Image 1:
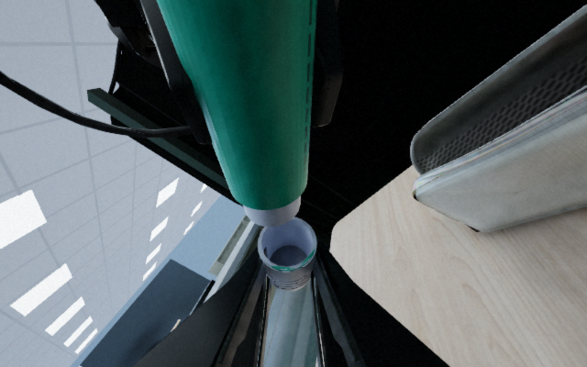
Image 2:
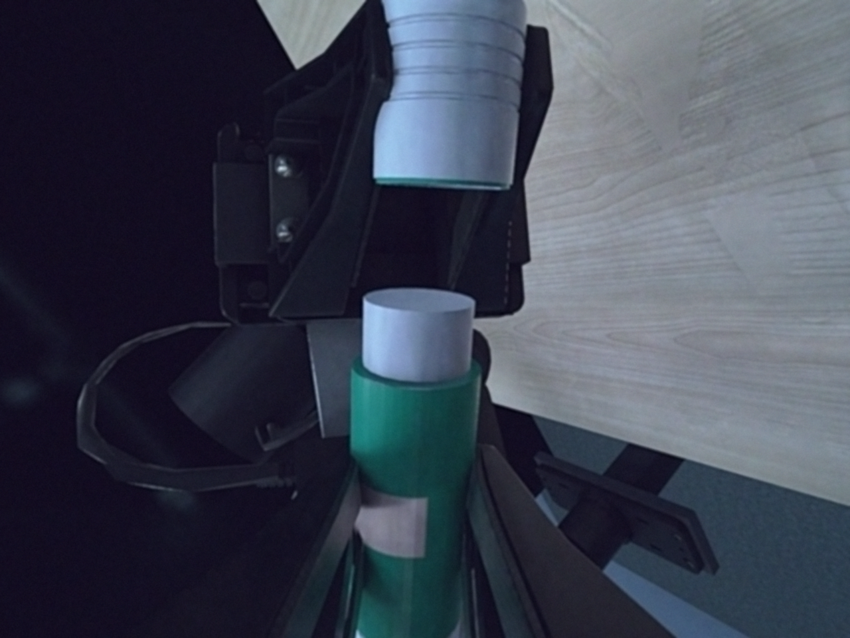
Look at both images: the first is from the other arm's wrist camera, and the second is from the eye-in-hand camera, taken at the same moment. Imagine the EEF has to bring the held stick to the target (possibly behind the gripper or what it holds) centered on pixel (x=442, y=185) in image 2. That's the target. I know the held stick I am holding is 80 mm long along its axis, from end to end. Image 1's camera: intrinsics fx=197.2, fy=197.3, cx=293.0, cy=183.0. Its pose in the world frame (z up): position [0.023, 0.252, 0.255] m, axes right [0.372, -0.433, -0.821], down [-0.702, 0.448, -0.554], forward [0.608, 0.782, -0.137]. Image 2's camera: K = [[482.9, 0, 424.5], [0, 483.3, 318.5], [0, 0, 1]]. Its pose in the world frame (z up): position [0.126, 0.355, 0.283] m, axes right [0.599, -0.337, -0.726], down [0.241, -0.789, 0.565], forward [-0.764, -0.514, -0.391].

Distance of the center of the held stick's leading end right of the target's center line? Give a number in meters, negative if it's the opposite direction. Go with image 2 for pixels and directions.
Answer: -0.003
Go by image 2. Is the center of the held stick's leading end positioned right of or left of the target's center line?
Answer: Left
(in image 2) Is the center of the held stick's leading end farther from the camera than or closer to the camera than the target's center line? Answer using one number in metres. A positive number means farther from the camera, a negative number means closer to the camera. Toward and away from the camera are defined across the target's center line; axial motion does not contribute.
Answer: -0.006
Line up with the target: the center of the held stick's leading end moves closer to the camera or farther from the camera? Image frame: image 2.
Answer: Farther
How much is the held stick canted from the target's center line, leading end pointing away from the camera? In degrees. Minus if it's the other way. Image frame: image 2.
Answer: 0
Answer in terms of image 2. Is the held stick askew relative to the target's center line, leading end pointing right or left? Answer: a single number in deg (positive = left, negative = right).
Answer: 0
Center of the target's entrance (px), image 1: [287, 240]
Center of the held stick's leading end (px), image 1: [272, 202]
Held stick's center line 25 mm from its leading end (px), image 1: [263, 145]
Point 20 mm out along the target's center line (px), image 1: [284, 213]
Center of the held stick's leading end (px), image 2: [419, 299]
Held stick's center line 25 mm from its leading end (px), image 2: [413, 426]
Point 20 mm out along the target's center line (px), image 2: [436, 293]
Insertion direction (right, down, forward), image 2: [0.05, -0.97, -0.25]
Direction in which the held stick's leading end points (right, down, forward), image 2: [0.05, -0.97, -0.24]
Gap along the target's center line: 0.020 m
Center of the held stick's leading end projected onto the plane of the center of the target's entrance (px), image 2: [424, 184]
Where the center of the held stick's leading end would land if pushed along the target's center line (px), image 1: [276, 230]
